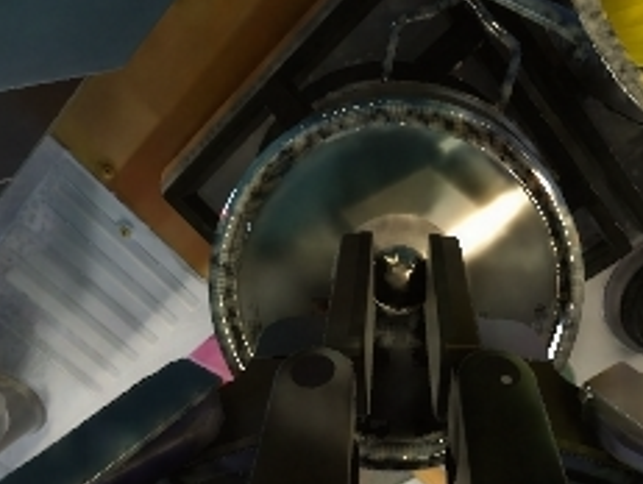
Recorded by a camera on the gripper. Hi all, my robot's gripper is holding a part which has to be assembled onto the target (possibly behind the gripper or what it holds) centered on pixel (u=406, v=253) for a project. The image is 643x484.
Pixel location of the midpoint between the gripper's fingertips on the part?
(398, 273)
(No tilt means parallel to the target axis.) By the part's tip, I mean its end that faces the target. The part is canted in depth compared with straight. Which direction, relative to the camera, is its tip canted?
Away from the camera
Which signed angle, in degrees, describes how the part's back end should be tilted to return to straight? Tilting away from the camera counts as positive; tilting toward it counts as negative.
+27°
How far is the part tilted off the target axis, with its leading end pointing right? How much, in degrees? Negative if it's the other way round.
0
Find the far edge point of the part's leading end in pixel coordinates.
(352, 445)
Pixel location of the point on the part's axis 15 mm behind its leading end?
(398, 279)
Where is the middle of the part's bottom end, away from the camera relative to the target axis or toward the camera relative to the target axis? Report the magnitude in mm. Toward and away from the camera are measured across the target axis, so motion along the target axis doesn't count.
Toward, 0.2 mm
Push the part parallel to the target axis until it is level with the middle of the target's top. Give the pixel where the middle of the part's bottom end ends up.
(405, 252)
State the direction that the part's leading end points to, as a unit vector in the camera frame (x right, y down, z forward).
[-0.03, 0.04, 1.00]
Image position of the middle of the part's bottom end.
(397, 282)
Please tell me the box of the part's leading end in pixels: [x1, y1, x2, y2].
[228, 117, 562, 451]
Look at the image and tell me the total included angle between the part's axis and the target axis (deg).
27°
